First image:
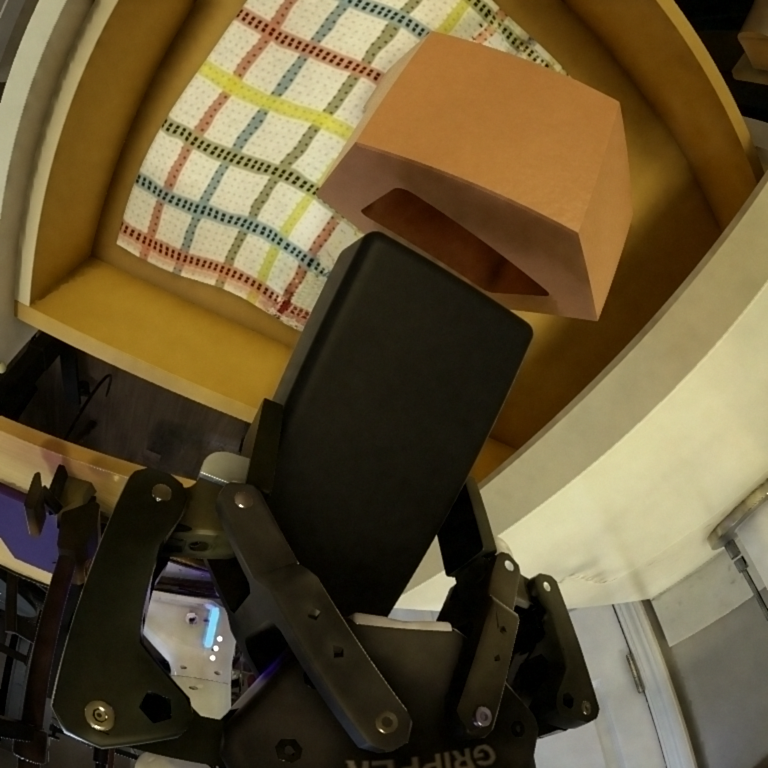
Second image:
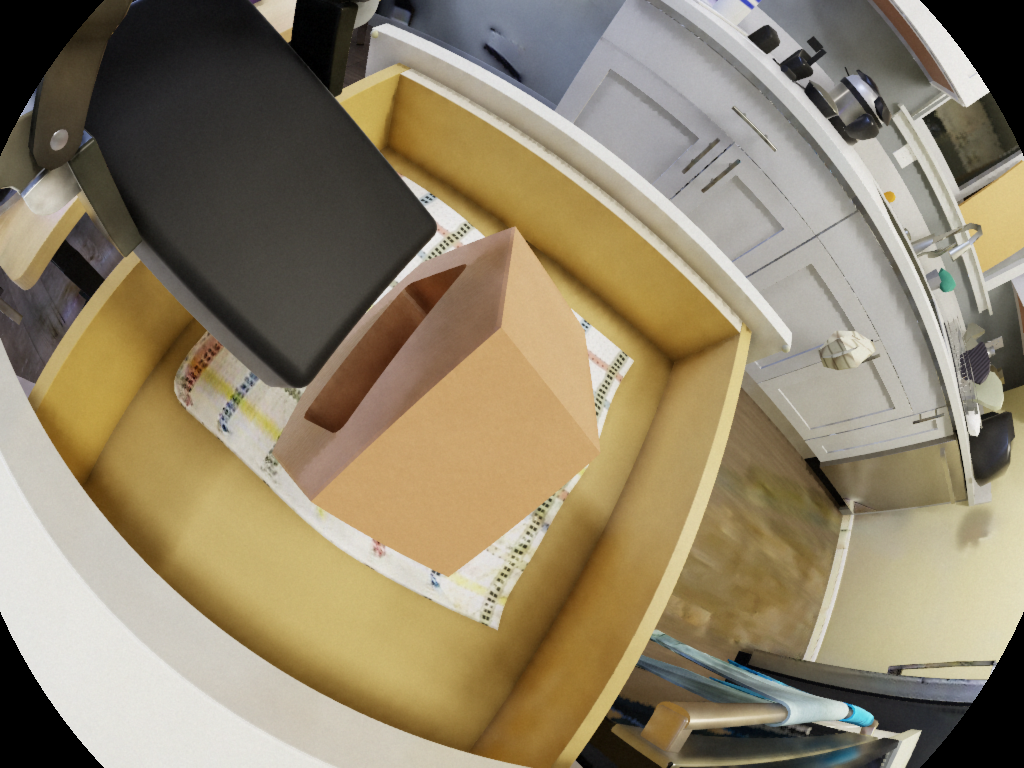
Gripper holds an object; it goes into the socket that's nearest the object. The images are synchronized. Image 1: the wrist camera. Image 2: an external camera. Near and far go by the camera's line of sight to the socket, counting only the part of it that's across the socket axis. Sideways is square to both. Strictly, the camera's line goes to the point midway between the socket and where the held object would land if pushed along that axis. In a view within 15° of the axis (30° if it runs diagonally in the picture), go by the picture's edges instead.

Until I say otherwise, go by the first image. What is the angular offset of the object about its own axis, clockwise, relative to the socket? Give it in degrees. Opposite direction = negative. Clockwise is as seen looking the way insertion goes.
-3
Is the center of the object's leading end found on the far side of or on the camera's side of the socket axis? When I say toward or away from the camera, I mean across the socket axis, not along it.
Camera's side
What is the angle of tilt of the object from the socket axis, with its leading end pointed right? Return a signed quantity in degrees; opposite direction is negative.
-1
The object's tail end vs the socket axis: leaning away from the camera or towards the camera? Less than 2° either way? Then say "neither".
neither
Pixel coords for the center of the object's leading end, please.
[439, 282]
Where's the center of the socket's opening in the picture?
[454, 249]
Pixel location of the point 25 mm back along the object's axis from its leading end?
[412, 338]
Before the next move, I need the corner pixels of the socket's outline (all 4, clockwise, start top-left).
[357, 212], [399, 184], [554, 296], [487, 292]
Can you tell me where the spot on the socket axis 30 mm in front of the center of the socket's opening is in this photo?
[423, 314]
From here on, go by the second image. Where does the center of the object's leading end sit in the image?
[352, 309]
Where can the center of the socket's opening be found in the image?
[378, 341]
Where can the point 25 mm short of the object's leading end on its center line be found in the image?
[304, 259]
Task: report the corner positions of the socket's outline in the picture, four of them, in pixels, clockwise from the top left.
[407, 284], [471, 261], [337, 435], [301, 417]
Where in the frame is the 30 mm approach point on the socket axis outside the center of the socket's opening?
[322, 284]
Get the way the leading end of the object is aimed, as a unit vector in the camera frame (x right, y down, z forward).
[0.54, 0.62, 0.57]
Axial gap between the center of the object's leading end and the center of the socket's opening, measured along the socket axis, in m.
0.016 m
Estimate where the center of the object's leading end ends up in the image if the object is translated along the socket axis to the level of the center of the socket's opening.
[382, 339]
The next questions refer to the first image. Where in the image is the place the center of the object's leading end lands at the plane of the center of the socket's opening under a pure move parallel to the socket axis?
[455, 248]
